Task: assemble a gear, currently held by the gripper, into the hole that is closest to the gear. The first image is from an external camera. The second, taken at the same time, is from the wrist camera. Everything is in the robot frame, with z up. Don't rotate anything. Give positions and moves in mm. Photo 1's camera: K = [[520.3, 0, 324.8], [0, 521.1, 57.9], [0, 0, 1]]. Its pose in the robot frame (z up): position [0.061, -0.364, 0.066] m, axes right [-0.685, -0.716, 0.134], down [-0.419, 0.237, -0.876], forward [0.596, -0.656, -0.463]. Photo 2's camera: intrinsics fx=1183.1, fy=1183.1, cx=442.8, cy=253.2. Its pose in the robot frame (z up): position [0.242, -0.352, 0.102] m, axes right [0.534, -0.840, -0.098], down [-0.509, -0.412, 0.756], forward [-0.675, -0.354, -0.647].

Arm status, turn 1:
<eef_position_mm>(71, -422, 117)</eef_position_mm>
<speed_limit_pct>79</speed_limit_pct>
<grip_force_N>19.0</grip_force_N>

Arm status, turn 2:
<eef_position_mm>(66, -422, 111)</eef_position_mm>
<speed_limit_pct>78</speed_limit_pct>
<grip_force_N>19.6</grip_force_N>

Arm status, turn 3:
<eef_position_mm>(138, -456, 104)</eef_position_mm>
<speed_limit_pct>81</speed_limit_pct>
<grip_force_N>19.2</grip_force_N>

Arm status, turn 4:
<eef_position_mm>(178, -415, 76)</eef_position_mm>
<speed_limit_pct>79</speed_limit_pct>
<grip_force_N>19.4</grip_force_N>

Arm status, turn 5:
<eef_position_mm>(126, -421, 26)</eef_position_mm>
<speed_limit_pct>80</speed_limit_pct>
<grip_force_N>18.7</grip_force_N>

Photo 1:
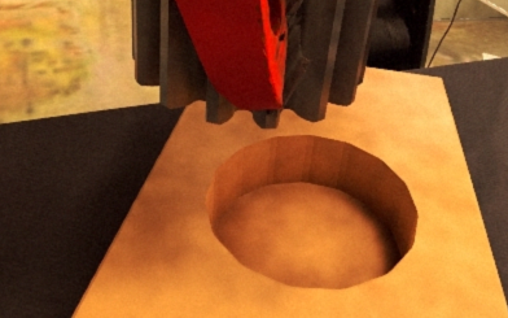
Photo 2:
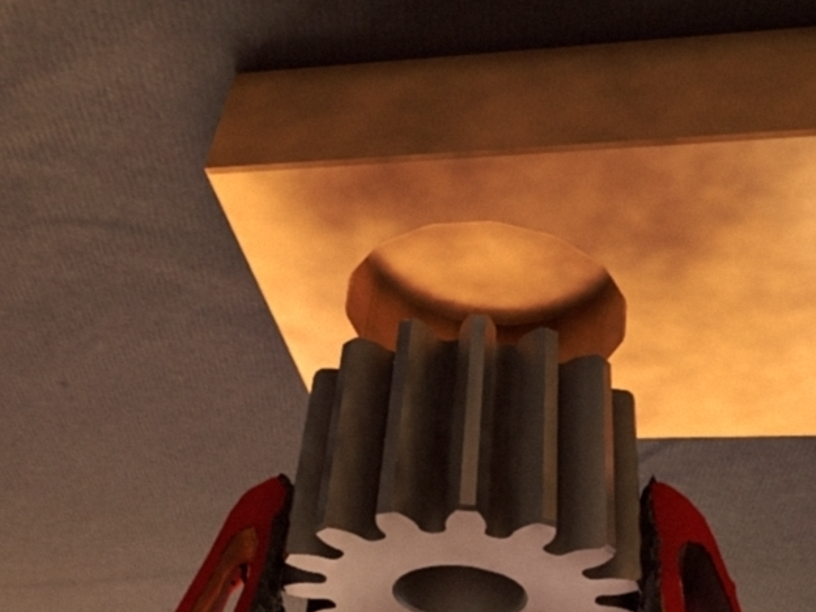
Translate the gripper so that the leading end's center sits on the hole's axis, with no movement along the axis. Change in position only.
(-13, -9, 0)

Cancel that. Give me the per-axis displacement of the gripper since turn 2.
(60, 1, -85)

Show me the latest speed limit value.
80%

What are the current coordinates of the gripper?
(126, -421, 26)

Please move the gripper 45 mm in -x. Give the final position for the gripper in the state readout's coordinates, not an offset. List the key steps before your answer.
Now at (126, -421, 26)
Move by (-45, 0, 0)
x: 126 - 45 = 81
y: -421 + 0 = -421
z: 26 + 0 = 26
So: (81, -421, 26)
